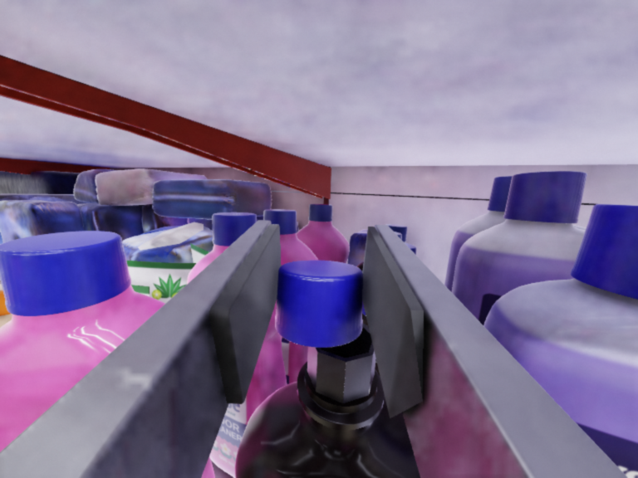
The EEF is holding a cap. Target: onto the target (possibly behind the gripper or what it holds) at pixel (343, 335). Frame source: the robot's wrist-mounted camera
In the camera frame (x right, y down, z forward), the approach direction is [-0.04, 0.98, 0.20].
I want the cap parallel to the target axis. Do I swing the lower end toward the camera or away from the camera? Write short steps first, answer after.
If it were straight, the cap would be seen about 58° from end-on
It's seen about 64° from end-on
Its top leans 64 - 58 = 6° away from the camera, so its lower end points toward the camera
So: Away

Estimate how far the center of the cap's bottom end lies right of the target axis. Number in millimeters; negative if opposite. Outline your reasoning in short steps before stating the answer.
Lower end at (318, 323), target at (343, 335)
Gap along the axis ≈ 4.2 mm
Pushed straight on, it lands at (318, 334)
Its miss has a component of 25.1 px left
Scale that way ≈ 2.99 px/mm
Offset = 25.1 / 2.99 = 8.4 mm
So: -8.4

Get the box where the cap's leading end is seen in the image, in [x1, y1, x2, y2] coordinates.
[275, 306, 362, 348]

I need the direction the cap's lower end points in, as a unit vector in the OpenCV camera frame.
[-0.04, 1.00, 0.09]

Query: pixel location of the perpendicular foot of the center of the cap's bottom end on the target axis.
(344, 324)

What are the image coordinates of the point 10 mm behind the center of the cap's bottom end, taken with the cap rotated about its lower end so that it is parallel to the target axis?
(319, 295)
